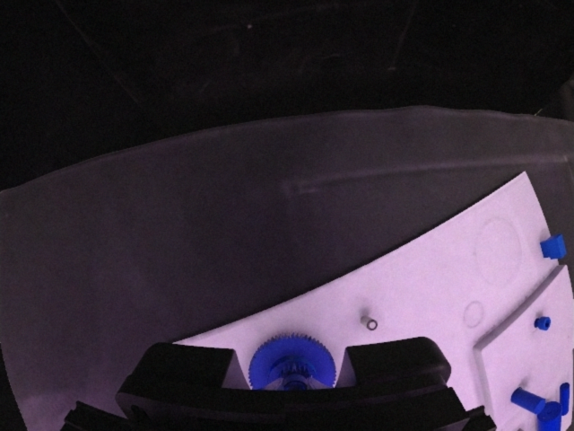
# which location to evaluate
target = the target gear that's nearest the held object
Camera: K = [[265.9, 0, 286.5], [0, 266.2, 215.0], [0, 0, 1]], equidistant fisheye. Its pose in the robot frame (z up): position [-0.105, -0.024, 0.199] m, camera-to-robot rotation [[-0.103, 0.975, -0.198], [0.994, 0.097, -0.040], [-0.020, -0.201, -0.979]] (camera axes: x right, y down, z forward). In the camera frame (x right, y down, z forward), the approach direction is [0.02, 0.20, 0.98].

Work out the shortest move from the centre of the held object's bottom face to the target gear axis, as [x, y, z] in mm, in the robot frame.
[4.1, -1.3, 0.0]
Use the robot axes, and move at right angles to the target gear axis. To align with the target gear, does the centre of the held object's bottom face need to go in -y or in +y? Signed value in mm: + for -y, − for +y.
+1
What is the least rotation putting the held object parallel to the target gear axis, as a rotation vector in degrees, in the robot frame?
[1, -1, 0]
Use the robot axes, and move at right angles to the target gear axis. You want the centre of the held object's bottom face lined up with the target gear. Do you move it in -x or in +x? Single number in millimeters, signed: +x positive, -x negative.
+4
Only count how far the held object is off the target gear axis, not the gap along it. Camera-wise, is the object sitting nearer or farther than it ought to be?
nearer
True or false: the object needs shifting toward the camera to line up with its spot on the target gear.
False
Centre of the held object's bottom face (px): [294, 378]
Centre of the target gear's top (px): [292, 382]
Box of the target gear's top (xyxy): [267, 360, 317, 402]
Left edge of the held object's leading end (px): [278, 378]
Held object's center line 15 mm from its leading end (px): [295, 387]
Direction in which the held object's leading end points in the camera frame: [0.01, 0.18, 0.98]
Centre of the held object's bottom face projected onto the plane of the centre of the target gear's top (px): [294, 377]
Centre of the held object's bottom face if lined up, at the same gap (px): [292, 383]
